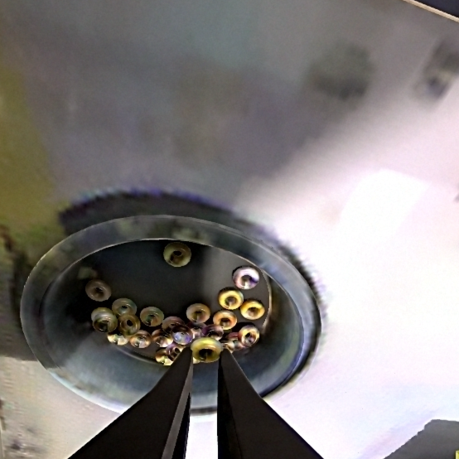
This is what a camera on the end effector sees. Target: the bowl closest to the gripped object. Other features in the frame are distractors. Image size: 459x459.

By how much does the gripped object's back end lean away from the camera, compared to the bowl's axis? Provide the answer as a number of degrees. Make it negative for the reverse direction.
4

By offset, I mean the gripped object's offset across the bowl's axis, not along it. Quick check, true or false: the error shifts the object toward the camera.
True

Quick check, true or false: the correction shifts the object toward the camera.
False

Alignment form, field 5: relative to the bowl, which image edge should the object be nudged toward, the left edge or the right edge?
Left edge

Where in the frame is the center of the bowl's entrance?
x=172, y=349

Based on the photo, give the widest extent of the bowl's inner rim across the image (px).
264 px

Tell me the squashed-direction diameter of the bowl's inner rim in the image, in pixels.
175 px

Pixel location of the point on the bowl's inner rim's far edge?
x=169, y=416

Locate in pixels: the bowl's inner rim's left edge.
x=41, y=338

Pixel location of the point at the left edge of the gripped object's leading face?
x=190, y=344

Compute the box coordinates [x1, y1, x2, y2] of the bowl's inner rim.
[39, 239, 302, 416]

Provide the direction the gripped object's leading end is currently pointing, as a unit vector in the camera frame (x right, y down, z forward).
[0.03, -0.66, 0.75]

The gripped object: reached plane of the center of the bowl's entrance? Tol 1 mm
No

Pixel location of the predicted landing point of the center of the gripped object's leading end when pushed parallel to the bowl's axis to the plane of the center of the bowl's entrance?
x=207, y=321
